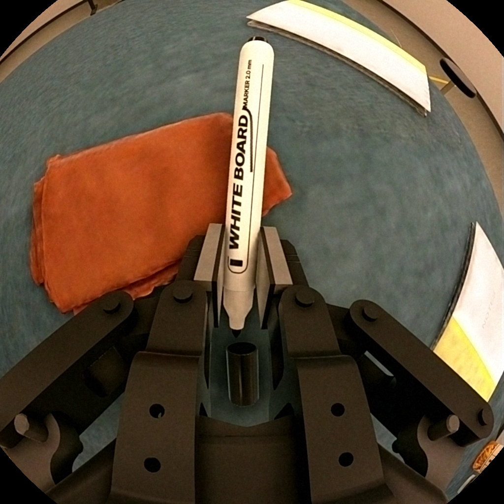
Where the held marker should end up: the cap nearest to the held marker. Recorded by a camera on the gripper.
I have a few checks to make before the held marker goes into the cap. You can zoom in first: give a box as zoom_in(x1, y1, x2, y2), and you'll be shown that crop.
zoom_in(160, 270, 280, 390)
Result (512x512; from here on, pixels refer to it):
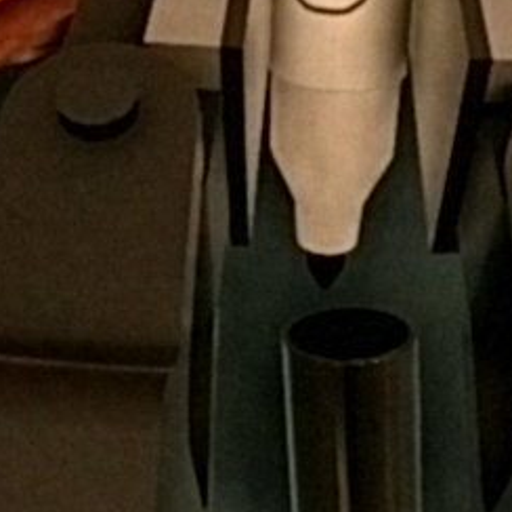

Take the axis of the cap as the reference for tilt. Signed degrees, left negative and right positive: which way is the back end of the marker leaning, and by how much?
+4°

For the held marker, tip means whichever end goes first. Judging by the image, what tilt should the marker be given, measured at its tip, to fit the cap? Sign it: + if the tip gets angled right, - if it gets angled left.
4°

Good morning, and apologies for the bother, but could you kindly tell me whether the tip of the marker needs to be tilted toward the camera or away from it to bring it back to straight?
Toward

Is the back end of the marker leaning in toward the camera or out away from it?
toward

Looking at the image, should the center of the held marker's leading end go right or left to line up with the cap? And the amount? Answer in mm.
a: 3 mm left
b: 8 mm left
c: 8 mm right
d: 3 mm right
d

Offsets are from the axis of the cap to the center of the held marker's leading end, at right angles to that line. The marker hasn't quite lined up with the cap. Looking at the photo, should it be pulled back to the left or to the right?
It should be pulled back to the right.

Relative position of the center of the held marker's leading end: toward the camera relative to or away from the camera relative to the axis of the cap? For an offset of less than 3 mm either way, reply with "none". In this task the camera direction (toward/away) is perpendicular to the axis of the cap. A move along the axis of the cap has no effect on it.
none

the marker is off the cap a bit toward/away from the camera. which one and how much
away, 2 mm

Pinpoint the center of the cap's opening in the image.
[348, 332]

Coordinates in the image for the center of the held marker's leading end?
[324, 284]

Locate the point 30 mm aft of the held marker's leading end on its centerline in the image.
[338, 30]

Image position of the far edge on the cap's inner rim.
[347, 308]

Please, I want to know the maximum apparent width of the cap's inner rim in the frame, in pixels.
117 px

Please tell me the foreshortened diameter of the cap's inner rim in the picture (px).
49 px

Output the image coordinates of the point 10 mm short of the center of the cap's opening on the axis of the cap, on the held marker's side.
[346, 250]

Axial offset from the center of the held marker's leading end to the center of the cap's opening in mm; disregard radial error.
5 mm

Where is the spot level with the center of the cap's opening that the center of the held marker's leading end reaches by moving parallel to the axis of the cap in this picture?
[326, 324]

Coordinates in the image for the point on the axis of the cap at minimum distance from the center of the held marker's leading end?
[347, 291]
